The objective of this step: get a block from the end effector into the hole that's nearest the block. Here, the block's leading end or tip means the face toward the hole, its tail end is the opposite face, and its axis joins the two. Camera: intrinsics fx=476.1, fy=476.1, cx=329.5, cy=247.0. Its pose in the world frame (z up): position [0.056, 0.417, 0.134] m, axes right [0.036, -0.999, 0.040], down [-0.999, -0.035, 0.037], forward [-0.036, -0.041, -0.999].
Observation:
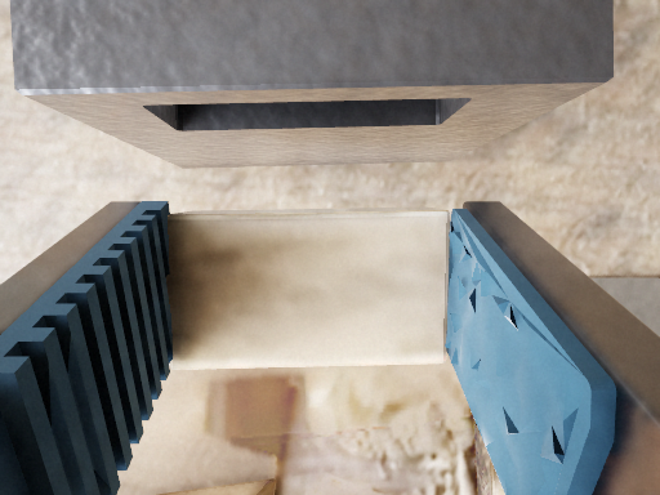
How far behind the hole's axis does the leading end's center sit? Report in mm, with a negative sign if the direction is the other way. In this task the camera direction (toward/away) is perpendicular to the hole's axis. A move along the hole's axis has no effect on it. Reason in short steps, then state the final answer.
Leading end at (308, 209), hole at (309, 116)
Gap along the axis ≈ 14.6 mm
Pushed straight in, it lands at (305, 120)
Its miss has a component of 4.3 px away from the viewer
Scale that way ≈ 1.45 px/mm
Offset = 4.3 / 1.45 = 3.0 mm
Answer: 3.0
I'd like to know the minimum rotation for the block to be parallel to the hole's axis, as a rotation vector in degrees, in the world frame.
[0, 5, 0]
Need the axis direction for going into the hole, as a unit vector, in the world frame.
[1.00, 0.07, 0.00]
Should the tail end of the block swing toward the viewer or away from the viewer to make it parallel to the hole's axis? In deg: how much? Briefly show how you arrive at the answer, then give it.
If it were straight, the block would be seen about 88° from end-on
It's seen about 92° from end-on
Its tail end leans 92 - 88 = 4° away from the viewer, so its leading end points toward the viewer
Answer: toward, 4°
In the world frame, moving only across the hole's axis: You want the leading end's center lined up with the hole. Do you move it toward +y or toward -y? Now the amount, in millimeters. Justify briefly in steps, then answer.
Move to the right ≈ 0.7 mm, along [0.07, -1.00, 0.00]
Move away from the viewer ≈ -3.0 mm, along [0.00, 0.00, -1.00]
y: 0.7 × -1.0 + -3.0 × 0.0 = -0.7 mm
Answer: -y, 0.7 mm
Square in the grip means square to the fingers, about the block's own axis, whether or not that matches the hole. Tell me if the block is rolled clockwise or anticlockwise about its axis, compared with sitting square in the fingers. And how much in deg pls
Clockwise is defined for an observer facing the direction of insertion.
anticlockwise, 1°
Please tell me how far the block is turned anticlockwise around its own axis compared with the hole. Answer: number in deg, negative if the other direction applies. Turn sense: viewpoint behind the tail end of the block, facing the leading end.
2
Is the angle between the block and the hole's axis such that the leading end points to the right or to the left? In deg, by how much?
0°
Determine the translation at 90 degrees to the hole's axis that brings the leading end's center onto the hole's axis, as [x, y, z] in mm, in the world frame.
[0.0, -0.7, 3.0]
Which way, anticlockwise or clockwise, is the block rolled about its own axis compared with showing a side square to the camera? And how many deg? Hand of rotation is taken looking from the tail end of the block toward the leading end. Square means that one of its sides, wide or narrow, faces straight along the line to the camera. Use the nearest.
anticlockwise, 3°
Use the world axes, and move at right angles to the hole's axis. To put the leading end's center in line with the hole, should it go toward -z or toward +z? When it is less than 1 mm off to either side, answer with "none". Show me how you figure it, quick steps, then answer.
Move to the right ≈ 0.7 mm, along [0.07, -1.00, 0.00]
Move away from the viewer ≈ -3.0 mm, along [0.00, 0.00, -1.00]
z: 0.7 × 0.0 + -3.0 × -1.0 = 3.0 mm
Answer: +z
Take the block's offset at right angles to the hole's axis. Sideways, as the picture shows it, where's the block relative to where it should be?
Too far left
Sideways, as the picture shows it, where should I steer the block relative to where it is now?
Further right
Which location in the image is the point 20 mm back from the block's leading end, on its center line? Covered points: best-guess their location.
(311, 327)
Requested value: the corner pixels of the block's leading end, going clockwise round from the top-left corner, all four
(160, 214), (189, 210), (430, 205), (451, 208)
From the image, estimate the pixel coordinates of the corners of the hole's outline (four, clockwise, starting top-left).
(140, 105), (473, 97), (441, 124), (177, 131)
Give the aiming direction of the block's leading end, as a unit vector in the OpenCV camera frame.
[-0.02, -0.99, -0.12]
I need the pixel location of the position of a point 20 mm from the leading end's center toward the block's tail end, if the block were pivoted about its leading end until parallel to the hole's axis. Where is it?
(311, 329)
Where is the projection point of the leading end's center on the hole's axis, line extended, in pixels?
(312, 208)
